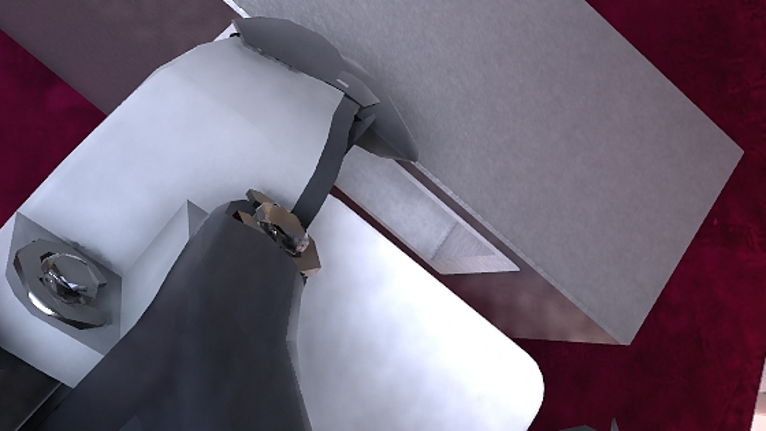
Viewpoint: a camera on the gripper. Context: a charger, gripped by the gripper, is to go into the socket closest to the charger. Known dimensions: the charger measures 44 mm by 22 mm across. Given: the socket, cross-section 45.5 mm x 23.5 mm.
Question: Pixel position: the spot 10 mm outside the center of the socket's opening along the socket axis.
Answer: (309, 215)
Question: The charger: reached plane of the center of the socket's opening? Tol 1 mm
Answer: No
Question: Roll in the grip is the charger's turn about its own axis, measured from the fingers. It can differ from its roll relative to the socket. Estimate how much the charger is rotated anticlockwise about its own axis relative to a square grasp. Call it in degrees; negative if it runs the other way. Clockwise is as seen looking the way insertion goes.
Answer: 3
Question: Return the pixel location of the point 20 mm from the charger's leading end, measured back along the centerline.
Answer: (325, 402)
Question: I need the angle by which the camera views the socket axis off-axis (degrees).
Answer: 72°
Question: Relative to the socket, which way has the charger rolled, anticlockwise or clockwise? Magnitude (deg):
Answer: Anticlockwise, 3°
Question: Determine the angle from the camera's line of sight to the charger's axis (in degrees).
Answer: 74°
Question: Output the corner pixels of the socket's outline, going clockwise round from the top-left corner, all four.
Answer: (211, 76), (251, 43), (496, 254), (429, 260)
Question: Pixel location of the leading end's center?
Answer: (407, 283)
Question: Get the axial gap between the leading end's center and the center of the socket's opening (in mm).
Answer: 10.5 mm
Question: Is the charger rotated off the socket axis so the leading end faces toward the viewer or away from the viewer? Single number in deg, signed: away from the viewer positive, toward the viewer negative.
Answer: 1
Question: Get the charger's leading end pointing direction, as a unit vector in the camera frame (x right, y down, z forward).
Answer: [0.56, -0.75, 0.35]
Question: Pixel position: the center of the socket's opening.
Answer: (348, 162)
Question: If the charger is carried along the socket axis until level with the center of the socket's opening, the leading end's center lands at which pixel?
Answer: (447, 224)
